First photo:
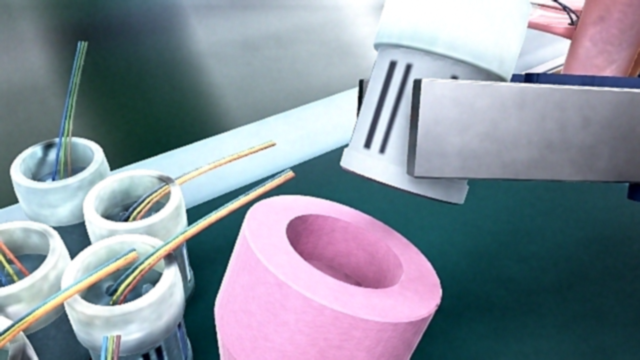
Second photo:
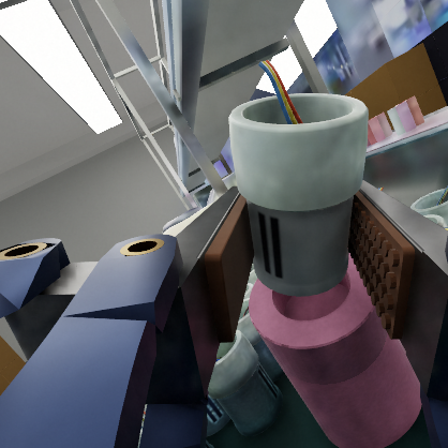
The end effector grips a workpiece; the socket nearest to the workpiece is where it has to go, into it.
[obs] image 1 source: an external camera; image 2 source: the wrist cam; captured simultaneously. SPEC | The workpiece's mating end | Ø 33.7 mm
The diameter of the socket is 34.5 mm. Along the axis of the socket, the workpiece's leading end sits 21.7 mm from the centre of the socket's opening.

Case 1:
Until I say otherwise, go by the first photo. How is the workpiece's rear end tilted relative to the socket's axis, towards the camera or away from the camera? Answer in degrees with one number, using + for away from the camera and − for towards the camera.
14.0
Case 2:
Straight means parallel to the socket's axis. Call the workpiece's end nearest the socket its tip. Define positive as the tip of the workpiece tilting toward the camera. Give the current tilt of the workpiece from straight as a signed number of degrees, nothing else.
14.0
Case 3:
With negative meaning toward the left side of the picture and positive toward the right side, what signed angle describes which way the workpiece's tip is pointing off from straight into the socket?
+6.6°
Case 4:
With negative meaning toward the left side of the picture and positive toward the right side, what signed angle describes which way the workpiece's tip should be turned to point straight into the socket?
-6.6°
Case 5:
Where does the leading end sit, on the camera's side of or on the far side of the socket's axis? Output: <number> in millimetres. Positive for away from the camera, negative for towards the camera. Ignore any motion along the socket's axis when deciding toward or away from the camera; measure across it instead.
5
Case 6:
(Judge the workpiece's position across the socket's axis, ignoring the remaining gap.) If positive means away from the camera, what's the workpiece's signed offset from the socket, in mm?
+5 mm
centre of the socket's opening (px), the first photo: [345, 248]
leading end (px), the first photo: [400, 184]
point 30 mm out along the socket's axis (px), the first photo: [388, 151]
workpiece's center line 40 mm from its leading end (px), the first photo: [447, 37]
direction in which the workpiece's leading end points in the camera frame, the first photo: [-0.29, 0.95, 0.11]
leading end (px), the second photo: [300, 262]
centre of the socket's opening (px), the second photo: [309, 286]
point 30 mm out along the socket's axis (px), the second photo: [288, 233]
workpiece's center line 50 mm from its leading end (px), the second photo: [297, 117]
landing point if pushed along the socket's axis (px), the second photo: [315, 299]
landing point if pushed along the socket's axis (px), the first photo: [369, 251]
